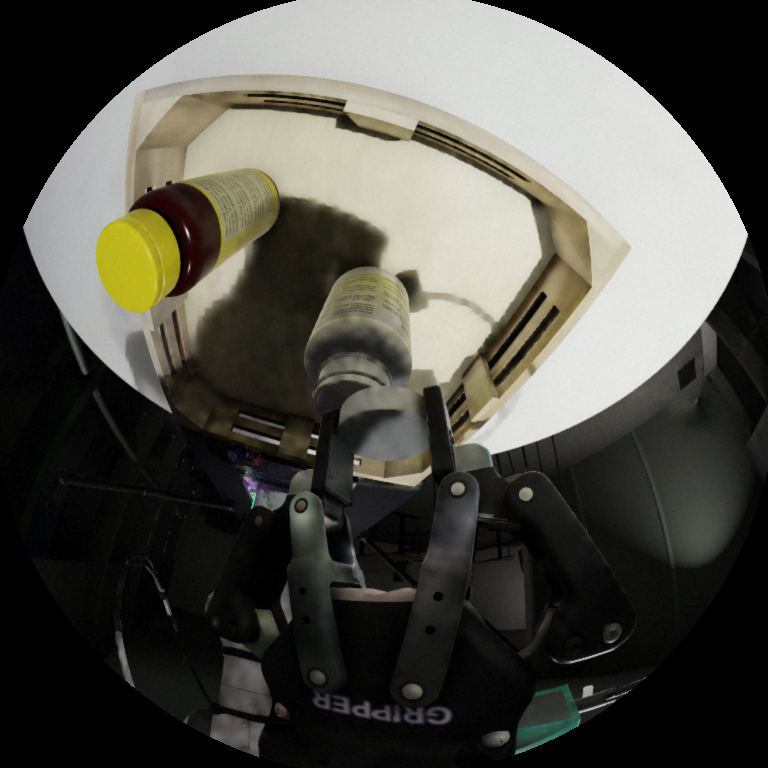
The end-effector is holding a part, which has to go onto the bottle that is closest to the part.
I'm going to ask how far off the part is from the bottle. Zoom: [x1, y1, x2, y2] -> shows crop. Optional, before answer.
[240, 260, 520, 540]
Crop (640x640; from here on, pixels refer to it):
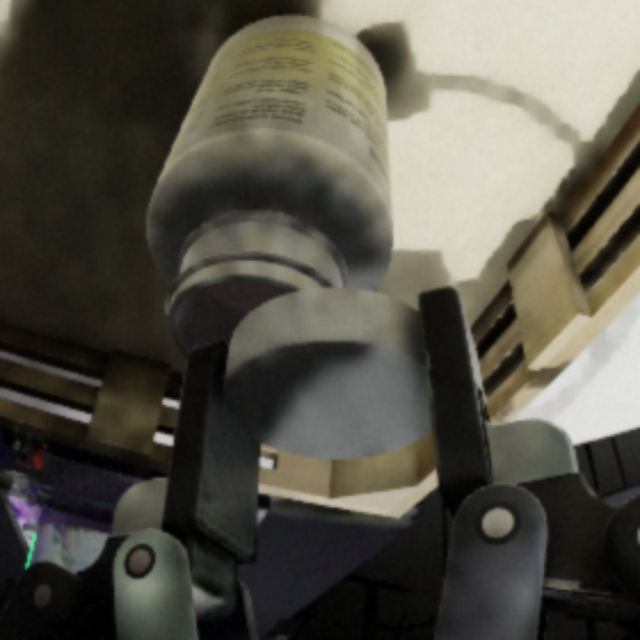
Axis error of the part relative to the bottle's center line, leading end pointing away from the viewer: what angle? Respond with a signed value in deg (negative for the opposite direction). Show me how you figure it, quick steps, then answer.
Leading end at (336, 360)
10 mm back along its center line: (335, 404)
If it were straight, that would be at (334, 404)
The difference has a component of 0.3 px away from the viewer
At about 3.07 px/mm, that's 0.3 / 3.07 = 0.1 mm
Its rear end leans asin(0.1 / 10) = 1° that way, so its leading end points toward the viewer
=> -1
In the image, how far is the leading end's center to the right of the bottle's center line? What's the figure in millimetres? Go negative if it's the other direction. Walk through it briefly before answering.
Leading end at (336, 360), bottle at (252, 336)
Gap along the axis ≈ 6.1 mm
Pushed straight on, it lands at (337, 335)
Its miss has a component of 84.8 px to the right
Scale that way ≈ 5.09 px/mm
Offset = 84.8 / 5.09 = 16.7 mm
=> 16.7
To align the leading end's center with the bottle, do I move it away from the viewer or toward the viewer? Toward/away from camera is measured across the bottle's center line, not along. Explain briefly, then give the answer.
Leading end at (336, 360), bottle at (252, 336)
Gap along the axis ≈ 6.1 mm
Pushed straight on, it lands at (337, 335)
Its miss has a component of 10.8 px toward the viewer
Scale that way ≈ 3.21 px/mm
Offset = 10.8 / 3.21 = 3.4 mm
=> Away
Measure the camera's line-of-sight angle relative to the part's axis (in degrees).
53
